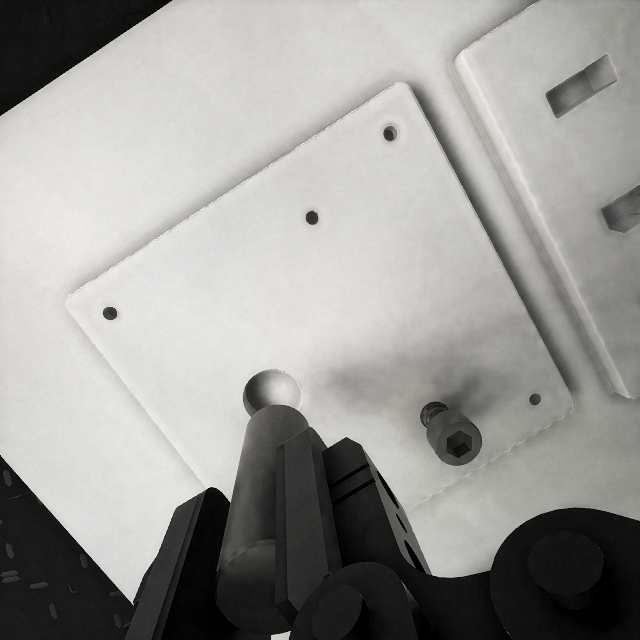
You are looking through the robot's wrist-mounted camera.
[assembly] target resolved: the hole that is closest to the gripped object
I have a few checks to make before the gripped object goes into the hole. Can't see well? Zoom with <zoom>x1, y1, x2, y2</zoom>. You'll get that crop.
<zoom>130, 300, 430, 600</zoom>
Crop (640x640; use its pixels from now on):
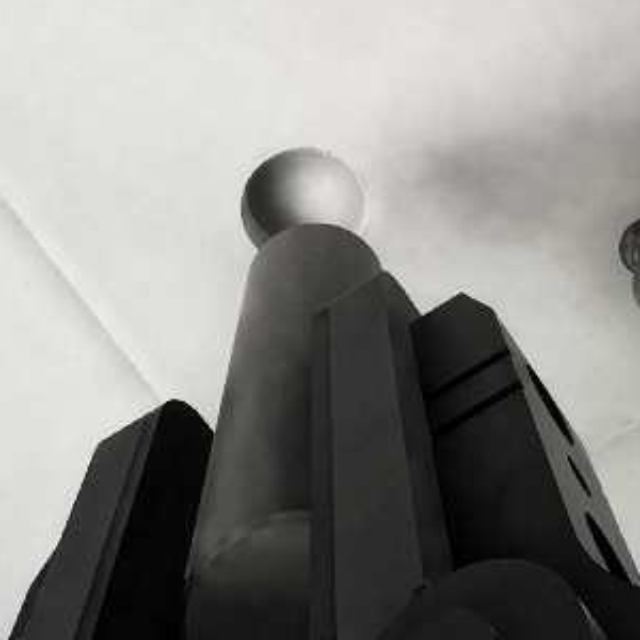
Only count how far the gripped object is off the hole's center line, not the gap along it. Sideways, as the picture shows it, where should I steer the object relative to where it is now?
Further left
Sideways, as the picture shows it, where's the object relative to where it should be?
Too far right
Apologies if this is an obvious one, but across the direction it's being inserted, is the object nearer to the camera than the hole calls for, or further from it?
further
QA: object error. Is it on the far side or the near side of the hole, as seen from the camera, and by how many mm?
Far side, 1.6 mm
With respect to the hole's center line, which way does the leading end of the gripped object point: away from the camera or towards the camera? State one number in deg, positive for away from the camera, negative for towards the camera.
-0.9
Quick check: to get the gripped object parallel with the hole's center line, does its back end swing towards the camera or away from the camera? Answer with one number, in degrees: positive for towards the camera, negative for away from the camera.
0.9
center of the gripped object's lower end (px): [315, 285]
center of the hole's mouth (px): [304, 208]
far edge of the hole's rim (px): [302, 267]
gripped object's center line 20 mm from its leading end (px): [311, 380]
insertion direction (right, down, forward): [-0.08, -0.19, 0.98]
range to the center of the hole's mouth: 13.4 cm
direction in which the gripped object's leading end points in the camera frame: [-0.07, -0.21, 0.98]
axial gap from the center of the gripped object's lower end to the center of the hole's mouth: 20.5 mm
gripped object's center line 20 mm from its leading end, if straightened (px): [313, 377]
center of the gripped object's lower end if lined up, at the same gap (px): [300, 272]
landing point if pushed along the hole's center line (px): [317, 219]
